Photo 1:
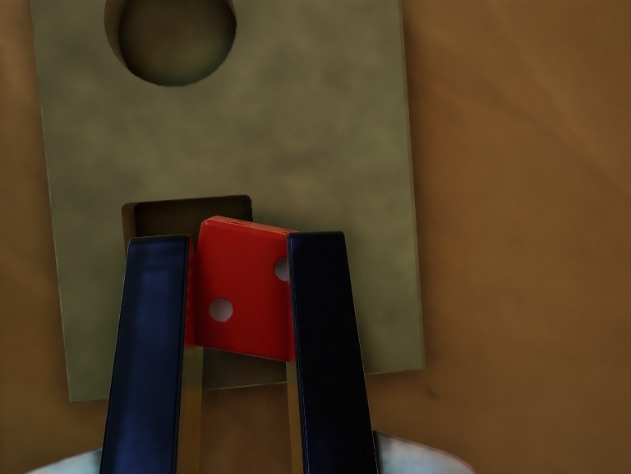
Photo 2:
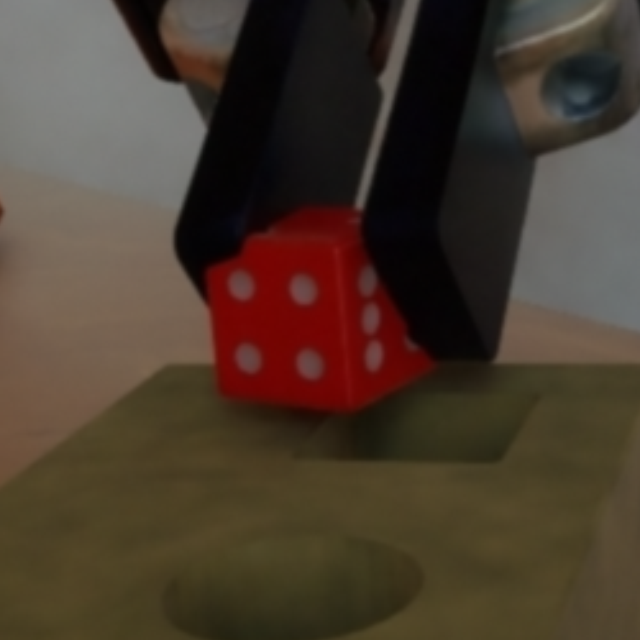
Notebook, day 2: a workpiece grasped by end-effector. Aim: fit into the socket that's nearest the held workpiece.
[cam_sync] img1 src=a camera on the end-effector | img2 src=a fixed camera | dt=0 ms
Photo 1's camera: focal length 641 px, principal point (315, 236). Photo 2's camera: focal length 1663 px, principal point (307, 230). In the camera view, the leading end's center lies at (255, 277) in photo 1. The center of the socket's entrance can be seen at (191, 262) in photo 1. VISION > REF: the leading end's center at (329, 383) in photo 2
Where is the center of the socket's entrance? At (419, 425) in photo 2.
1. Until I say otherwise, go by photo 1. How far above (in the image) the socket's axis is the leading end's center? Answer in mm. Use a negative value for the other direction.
-1.9

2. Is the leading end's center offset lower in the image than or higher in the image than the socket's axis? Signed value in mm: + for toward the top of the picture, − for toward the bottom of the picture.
-1.9

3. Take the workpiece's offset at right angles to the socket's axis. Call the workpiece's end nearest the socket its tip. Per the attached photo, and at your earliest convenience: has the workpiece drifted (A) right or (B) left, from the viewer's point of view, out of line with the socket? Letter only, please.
A

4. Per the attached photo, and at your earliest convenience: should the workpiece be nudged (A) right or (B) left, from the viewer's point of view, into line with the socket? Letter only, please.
B

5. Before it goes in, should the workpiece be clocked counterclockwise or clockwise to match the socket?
counterclockwise

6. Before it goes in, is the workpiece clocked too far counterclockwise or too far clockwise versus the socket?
clockwise

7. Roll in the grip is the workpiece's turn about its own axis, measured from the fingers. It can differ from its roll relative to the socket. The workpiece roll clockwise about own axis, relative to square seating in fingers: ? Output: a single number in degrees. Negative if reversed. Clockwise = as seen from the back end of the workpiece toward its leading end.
12
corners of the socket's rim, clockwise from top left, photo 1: (120, 203), (250, 193), (260, 320), (132, 331)
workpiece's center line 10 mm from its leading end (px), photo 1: (254, 286)
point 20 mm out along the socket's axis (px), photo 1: (173, 278)
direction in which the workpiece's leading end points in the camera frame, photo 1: [-0.08, -0.06, 0.99]
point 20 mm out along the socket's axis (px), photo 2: (400, 212)
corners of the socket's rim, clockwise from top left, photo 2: (351, 392), (542, 393), (499, 463), (287, 459)
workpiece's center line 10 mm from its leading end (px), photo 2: (320, 280)
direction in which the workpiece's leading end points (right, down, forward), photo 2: [0.09, 0.98, 0.19]
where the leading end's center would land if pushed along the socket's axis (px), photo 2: (332, 415)
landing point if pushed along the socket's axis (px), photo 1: (255, 274)
